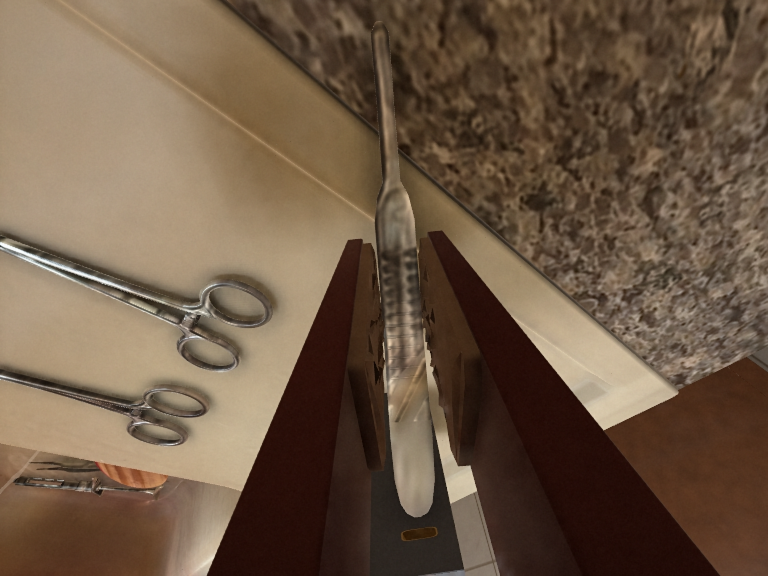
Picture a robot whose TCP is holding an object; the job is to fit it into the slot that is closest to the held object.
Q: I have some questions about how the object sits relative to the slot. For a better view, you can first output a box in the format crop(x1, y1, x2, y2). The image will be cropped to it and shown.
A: crop(330, 396, 510, 576)
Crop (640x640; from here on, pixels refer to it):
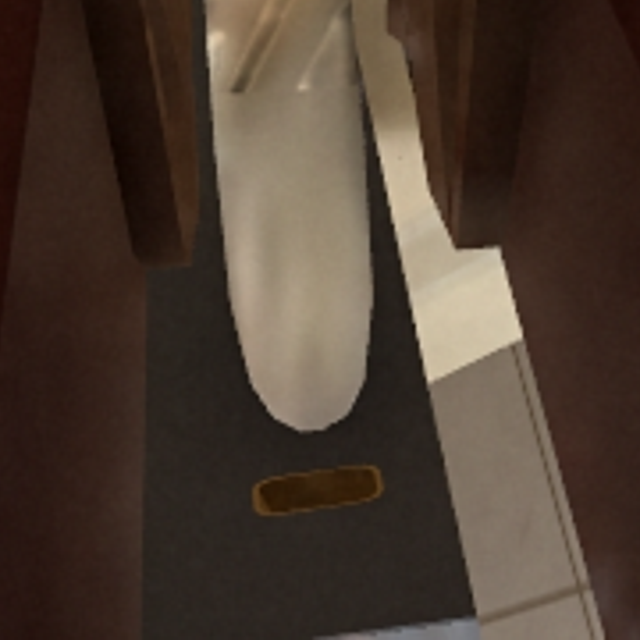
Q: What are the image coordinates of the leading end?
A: [310, 424]
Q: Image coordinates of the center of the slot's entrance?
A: [317, 489]
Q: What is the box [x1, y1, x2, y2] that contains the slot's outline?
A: [258, 467, 377, 512]
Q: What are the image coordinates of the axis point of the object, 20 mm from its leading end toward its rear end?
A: [298, 264]
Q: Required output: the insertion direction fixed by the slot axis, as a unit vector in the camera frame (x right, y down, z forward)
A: [0.21, 0.79, 0.58]
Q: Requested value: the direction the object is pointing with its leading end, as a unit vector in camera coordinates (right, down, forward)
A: [0.09, 0.95, 0.31]
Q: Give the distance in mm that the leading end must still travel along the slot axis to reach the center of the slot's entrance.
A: Hard to tell from nearly end-on: probably 19 to 36 mm. A look from the side would help.
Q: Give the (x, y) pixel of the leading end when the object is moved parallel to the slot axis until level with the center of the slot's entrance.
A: [347, 511]
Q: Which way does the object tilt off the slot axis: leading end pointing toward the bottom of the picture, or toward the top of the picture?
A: Down
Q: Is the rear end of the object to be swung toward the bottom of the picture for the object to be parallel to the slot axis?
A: Yes
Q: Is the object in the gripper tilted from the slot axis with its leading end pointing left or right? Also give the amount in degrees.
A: 6 deg left
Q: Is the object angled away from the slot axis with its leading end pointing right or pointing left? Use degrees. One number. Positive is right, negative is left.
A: -6
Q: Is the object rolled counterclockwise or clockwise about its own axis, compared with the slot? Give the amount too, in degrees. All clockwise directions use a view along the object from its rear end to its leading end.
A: 3 deg clockwise
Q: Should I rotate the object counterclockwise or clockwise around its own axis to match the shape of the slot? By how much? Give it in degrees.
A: 3 deg counterclockwise
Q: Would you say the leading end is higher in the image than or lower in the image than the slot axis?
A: Lower
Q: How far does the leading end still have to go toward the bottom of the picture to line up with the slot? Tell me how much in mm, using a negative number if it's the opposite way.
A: -2.0
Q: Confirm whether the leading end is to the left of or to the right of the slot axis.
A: Right
